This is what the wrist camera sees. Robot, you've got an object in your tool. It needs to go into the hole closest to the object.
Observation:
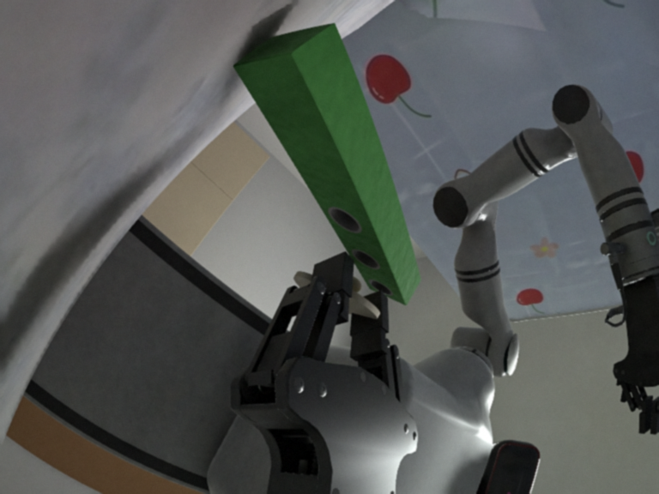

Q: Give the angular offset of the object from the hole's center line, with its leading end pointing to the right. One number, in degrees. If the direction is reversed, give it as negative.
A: -4
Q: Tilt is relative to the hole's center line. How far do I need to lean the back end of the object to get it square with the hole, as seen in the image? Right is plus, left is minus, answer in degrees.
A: -4°
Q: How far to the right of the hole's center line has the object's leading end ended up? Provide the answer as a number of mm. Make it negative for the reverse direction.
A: -0.1
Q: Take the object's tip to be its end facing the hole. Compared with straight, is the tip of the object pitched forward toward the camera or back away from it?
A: The tip is pitched back away from the camera.
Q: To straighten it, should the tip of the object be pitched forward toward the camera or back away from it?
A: The tip should be pitched forward toward the camera.
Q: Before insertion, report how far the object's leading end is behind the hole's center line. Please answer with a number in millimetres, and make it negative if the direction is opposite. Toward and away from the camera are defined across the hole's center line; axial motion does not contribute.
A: -0.1
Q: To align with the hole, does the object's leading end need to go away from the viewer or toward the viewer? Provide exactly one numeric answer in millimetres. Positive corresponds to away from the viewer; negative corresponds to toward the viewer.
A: 0.1
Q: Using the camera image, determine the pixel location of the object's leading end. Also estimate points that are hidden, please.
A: [353, 277]
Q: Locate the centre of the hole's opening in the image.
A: [365, 259]
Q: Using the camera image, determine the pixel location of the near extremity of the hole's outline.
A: [368, 255]
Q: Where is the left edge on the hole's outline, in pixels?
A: [353, 251]
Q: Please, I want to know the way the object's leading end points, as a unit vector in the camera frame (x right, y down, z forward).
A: [0.49, -0.79, 0.37]
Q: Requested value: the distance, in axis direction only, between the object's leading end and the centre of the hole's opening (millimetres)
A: 12.1
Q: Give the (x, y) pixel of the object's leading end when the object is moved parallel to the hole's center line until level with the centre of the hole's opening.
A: [365, 259]
